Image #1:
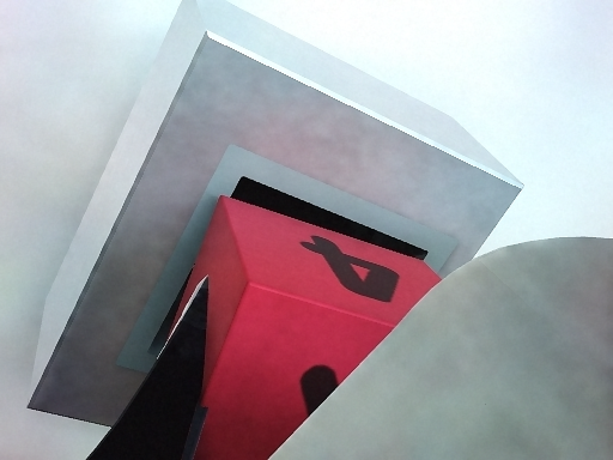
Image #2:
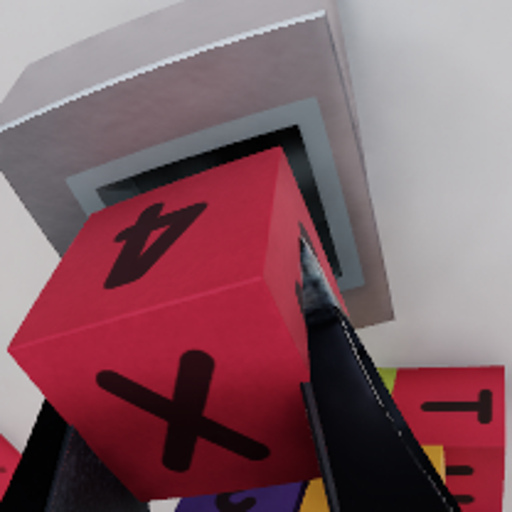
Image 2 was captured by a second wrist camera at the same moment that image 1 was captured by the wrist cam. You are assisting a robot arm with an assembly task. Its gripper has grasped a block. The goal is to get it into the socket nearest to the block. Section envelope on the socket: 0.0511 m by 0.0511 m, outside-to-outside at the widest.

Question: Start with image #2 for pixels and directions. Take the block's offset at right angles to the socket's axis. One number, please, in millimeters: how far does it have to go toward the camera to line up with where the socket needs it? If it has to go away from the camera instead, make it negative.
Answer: +1.8 mm
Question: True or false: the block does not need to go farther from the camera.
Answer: True
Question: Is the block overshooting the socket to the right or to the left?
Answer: left
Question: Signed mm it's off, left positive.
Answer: 1.6 mm
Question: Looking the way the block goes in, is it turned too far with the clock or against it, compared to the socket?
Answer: Against it
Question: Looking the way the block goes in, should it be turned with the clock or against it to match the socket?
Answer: With it
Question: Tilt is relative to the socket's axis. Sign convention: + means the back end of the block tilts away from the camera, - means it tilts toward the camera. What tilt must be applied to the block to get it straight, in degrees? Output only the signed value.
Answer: +8
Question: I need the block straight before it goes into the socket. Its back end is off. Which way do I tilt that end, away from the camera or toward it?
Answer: Away from the camera.
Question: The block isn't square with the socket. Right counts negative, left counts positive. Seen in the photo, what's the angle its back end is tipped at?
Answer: 9°
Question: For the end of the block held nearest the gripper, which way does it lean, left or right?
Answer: left
